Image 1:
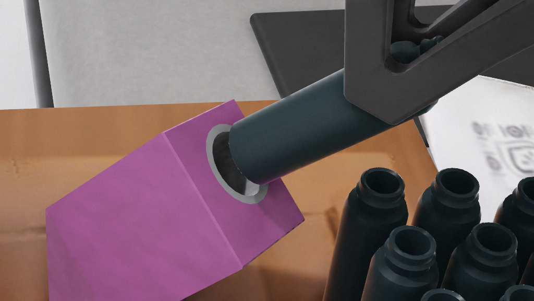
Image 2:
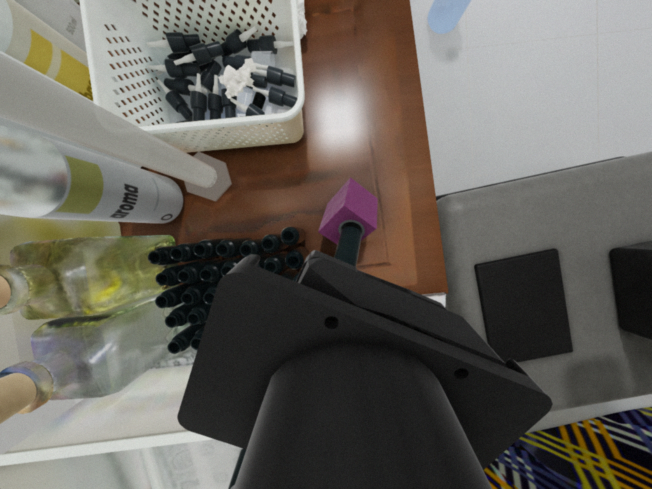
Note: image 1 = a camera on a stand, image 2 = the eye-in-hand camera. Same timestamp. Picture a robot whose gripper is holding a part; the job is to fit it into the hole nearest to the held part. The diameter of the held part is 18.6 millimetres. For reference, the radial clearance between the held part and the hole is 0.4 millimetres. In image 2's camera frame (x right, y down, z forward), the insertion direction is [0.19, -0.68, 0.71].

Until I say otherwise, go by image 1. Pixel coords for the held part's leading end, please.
[249, 153]
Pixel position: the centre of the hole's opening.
[238, 163]
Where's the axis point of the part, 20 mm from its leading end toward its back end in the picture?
[306, 126]
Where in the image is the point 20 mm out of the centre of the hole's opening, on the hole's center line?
[291, 131]
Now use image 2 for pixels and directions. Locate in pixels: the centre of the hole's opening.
[351, 230]
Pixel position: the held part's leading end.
[351, 233]
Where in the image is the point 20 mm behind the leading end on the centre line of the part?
[347, 250]
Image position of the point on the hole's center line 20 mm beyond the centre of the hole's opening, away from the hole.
[348, 245]
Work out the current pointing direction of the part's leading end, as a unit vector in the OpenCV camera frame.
[0.23, -0.72, 0.66]
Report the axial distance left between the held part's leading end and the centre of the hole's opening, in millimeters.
5
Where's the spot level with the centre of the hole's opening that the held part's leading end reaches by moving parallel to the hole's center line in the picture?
[351, 230]
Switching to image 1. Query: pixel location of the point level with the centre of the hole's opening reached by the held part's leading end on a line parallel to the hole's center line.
[236, 161]
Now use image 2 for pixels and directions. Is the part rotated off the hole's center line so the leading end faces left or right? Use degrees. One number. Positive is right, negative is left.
2
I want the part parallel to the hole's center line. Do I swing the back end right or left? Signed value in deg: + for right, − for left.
2
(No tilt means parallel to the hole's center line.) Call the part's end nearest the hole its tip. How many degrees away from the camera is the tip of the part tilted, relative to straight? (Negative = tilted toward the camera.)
-4°
